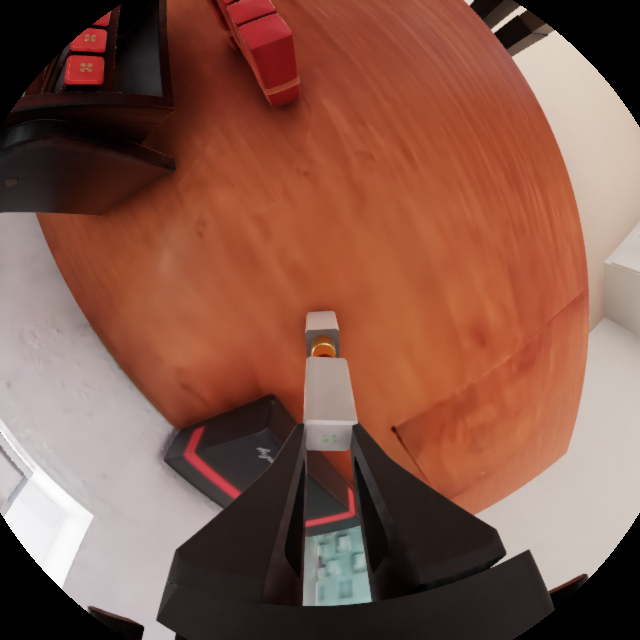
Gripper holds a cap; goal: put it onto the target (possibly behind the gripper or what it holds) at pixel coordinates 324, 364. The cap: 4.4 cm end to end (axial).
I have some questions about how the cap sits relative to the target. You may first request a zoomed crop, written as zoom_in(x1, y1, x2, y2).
zoom_in(260, 330, 380, 450)
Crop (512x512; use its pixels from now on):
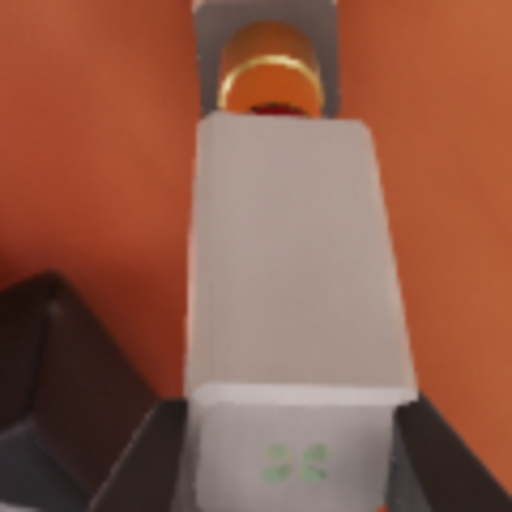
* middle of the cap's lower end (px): (277, 183)
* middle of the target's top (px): (274, 146)
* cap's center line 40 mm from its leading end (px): (294, 433)
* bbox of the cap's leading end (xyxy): [189, 111, 373, 248]
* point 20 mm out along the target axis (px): (281, 235)
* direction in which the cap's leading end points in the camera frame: [-0.02, -0.47, 0.88]
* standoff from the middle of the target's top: 5 mm
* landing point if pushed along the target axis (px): (276, 161)
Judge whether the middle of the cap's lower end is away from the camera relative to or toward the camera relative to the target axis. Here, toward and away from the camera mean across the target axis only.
away
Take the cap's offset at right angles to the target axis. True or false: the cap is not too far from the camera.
False
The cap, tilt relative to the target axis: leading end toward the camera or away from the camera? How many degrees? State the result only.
toward, 6°
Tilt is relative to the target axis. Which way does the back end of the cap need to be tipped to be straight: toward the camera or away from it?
The back end needs to be tipped toward the camera.
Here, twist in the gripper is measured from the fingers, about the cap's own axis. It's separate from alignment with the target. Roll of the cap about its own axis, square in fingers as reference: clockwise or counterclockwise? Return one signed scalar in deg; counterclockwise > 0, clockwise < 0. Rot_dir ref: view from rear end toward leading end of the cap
-8
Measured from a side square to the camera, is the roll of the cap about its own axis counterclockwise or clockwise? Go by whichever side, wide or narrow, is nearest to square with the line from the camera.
clockwise
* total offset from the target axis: 2 mm
